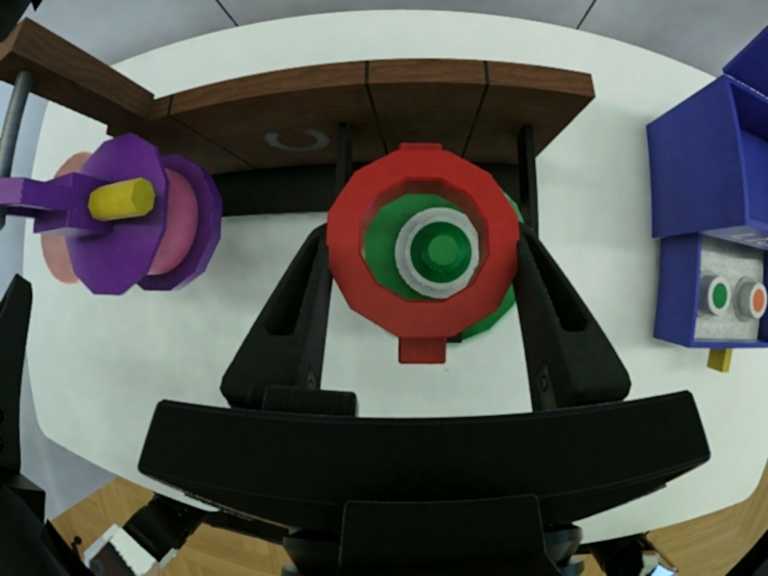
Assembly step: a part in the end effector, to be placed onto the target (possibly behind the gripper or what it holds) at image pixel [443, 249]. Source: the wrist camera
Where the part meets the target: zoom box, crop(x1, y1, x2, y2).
crop(200, 80, 600, 480)
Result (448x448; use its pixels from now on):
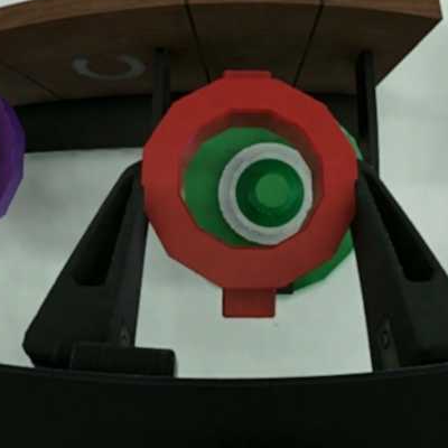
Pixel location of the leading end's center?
(248, 187)
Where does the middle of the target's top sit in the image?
(272, 190)
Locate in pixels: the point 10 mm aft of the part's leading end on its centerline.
(250, 179)
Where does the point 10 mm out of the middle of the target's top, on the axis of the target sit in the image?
(274, 188)
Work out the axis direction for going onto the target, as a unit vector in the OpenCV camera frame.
[0.10, -0.04, 0.99]
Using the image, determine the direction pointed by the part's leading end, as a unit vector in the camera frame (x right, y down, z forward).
[0.04, 0.13, 0.99]
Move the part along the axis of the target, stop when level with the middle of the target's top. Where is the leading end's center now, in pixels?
(247, 194)
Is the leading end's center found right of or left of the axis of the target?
left
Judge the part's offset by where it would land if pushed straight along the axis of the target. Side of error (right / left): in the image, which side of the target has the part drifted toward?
Left
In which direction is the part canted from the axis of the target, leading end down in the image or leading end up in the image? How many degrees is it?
10.0° down
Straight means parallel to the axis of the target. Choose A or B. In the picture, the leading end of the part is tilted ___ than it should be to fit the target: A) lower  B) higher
A
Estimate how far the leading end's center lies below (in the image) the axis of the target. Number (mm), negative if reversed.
1.9
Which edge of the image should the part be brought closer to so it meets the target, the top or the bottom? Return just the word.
top
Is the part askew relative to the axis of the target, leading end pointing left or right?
left
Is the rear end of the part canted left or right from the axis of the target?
right
